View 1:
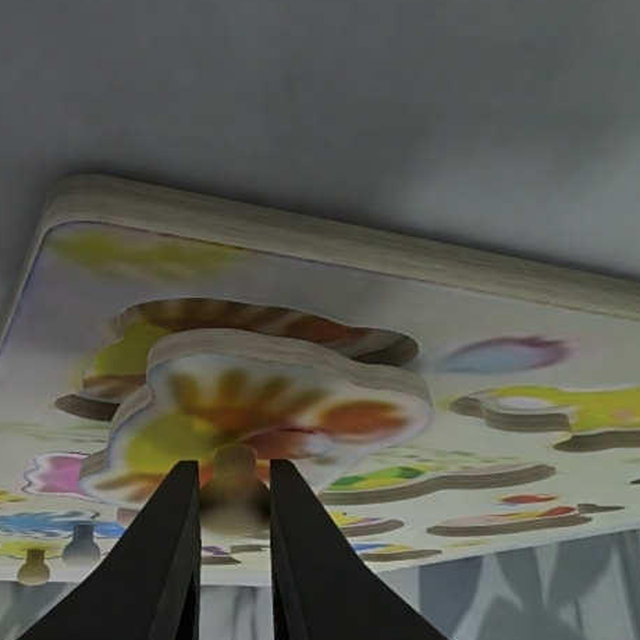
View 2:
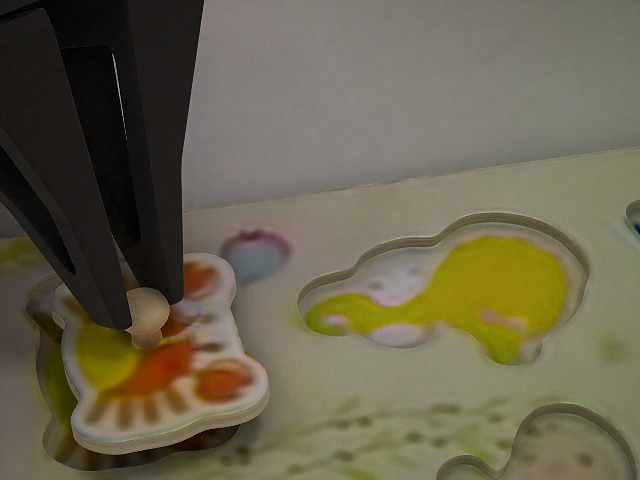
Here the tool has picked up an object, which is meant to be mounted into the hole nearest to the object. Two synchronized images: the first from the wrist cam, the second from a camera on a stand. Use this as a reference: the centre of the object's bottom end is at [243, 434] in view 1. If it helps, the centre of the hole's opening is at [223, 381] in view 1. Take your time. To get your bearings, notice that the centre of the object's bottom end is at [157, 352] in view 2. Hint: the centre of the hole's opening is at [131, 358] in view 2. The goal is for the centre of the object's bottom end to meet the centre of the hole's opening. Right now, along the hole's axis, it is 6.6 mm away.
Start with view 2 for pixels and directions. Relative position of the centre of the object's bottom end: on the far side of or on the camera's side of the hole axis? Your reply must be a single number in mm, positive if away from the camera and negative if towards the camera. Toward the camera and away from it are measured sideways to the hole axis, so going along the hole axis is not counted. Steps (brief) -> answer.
View 2: leading end at [157, 352], hole at [131, 358]
View 1: leading end at [243, 434], hole at [223, 381]
Let g be the gap along the axis, d the offset away from view 2's camera, and s the offset to the right in view 2
s ≈ 6.0 mm
In view 2 it looks 0.9 mm out along the axis: 0.63 g + 0.78 d - 0.01 s = 0.9
In view 1 it looks 8.3 mm out along the axis: 0.95 g - 0.27 d + 0.15 s = 8.3
Solving: g = 6.6 mm, d = -4.1 mm
Final answer: -4.1
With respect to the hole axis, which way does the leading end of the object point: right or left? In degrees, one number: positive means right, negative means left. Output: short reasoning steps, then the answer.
Leading end at [157, 352]
10 mm back along its center line: [152, 319]
If it were straight, that would be at [157, 324]
The difference has a component of 4.6 px left
At about 4.57 px/mm, that's 4.6 / 4.57 = 1.0 mm
Its back end leans asin(1.0 / 10) = 6° that way, so its leading end points right
Final answer: 6
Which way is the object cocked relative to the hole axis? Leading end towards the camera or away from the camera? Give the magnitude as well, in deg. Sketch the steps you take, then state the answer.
If it were straight, the object would be seen about 39° from end-on
It's seen about 48° from end-on
Its back end leans 48 - 39 = 9° away from the camera, so its leading end points towards the camera
Final answer: Towards, 9°
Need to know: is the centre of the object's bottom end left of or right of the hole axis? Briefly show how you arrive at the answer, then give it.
Leading end at [157, 352], hole at [131, 358]
Gap along the axis ≈ 6.6 mm
Pushed straight in, it lands at [158, 371]
Its miss has a component of 26.4 px right
Scale that way ≈ 4.42 px/mm
Offset = 26.4 / 4.42 = 6.0 mm
Final answer: Right
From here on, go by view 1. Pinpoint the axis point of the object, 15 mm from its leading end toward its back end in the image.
[243, 531]
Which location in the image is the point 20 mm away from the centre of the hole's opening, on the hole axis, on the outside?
[222, 517]
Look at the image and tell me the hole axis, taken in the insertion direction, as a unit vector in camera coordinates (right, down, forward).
[-0.01, -0.86, 0.51]
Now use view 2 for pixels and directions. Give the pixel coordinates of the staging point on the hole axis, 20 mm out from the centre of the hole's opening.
[128, 301]
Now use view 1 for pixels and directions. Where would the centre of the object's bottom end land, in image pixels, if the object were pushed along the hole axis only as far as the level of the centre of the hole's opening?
[243, 393]
